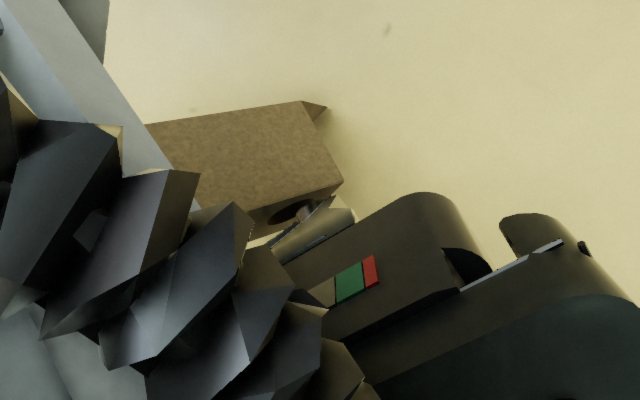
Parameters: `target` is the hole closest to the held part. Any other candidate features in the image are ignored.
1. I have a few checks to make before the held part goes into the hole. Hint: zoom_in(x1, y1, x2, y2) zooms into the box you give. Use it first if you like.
zoom_in(220, 120, 360, 260)
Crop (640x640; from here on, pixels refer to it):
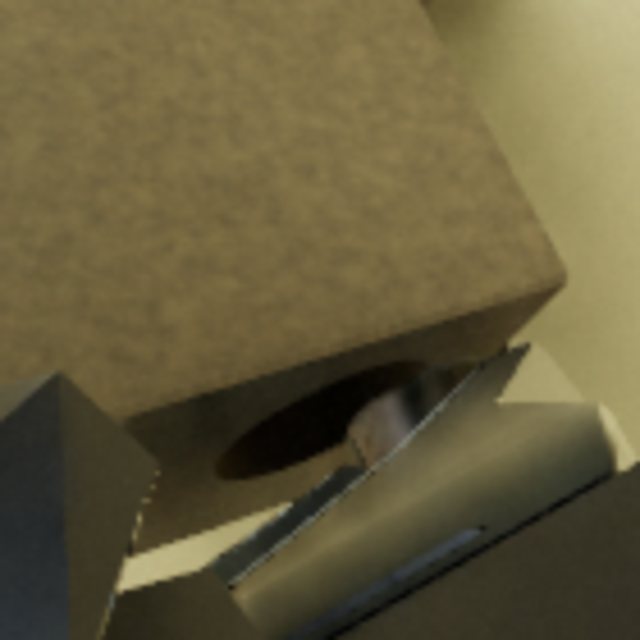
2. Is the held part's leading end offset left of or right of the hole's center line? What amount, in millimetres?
right, 6.9 mm
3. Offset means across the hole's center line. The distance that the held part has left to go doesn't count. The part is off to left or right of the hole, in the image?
Right
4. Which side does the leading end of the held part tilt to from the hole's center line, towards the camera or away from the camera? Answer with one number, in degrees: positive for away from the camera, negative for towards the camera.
2
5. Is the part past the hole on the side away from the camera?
Yes
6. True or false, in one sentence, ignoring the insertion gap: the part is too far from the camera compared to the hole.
True, it is too far from the camera.
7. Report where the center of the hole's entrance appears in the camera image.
(323, 421)
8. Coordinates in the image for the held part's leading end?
(419, 397)
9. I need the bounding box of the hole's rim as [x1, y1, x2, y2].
[214, 359, 430, 480]
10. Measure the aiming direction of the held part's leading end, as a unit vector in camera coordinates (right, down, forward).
[-0.44, -0.85, 0.27]
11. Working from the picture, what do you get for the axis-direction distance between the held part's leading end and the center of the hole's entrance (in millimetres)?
0.9 mm
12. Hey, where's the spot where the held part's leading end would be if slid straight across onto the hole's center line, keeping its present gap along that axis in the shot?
(329, 432)
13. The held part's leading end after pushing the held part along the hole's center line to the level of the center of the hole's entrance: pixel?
(414, 386)
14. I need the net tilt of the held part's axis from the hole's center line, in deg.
2°
